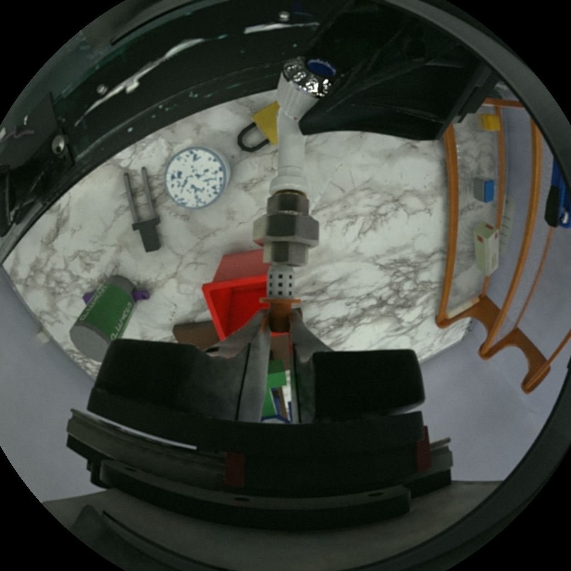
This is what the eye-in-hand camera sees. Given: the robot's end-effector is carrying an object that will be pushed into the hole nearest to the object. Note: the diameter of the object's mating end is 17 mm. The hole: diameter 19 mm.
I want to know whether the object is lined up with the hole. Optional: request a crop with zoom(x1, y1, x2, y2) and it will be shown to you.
zoom(230, 230, 340, 340)
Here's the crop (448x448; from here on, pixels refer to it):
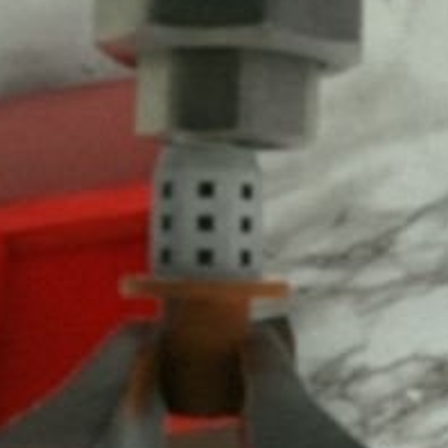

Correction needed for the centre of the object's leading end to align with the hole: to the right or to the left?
Right

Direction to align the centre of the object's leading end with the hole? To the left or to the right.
Right

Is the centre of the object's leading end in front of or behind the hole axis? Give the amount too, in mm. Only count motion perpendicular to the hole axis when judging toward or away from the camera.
Hard to tell from this view: somewhere between 2.0 mm behind and 20.0 mm behind. I'd look again from closer, or from another side.
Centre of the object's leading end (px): (209, 150)
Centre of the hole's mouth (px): (227, 144)
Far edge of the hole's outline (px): (226, 149)
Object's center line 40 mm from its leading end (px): (204, 402)
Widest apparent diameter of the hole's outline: 126 px
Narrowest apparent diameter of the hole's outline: 10 px
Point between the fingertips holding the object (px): (205, 312)
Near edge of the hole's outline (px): (228, 139)
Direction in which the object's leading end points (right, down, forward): [0.02, -1.00, 0.05]
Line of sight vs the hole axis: 85 deg

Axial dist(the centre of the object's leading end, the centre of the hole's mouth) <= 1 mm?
Yes
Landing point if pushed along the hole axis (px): (209, 147)
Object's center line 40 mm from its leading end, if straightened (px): (199, 400)
